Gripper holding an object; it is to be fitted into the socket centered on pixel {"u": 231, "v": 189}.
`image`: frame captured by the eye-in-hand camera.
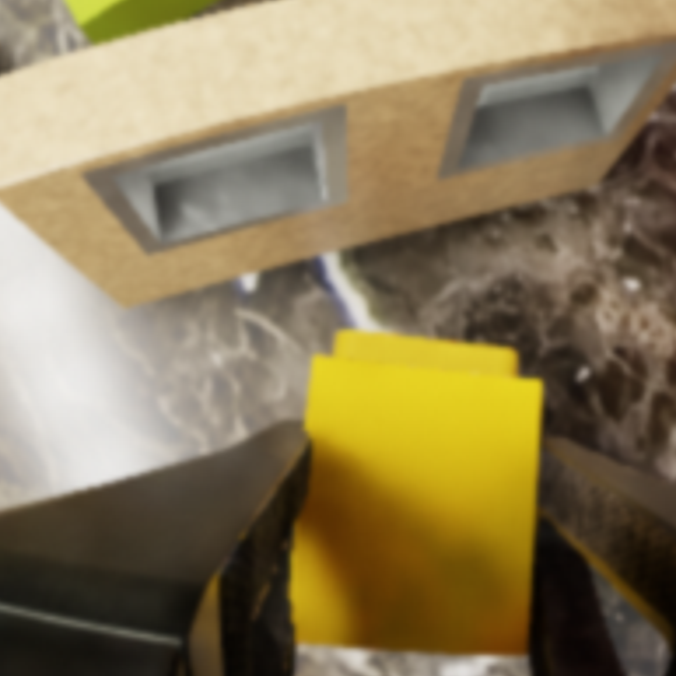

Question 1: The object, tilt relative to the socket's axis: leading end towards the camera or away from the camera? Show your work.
If it were straight, the object would be seen about 82° from end-on
It's seen about 78° from end-on
Its back end leans 82 - 78 = 4° towards the camera, so its leading end points away from the camera
Final answer: Away
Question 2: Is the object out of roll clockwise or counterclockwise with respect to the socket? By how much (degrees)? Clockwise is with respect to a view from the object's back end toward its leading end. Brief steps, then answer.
Across its leading end, its midline runs from [336, 347] to [504, 366]
Matched to the socket, that would run from [336, 348] to [504, 366]
So it's rolled about 2° clockwise
Final answer: 2° clockwise
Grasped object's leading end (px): [420, 357]
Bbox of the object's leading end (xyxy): [335, 326, 523, 381]
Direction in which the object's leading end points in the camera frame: [0.06, -0.95, 0.32]
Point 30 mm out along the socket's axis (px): [272, 363]
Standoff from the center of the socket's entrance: 35.5 mm
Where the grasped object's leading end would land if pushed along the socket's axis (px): [361, 153]
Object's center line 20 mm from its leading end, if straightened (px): [460, 480]
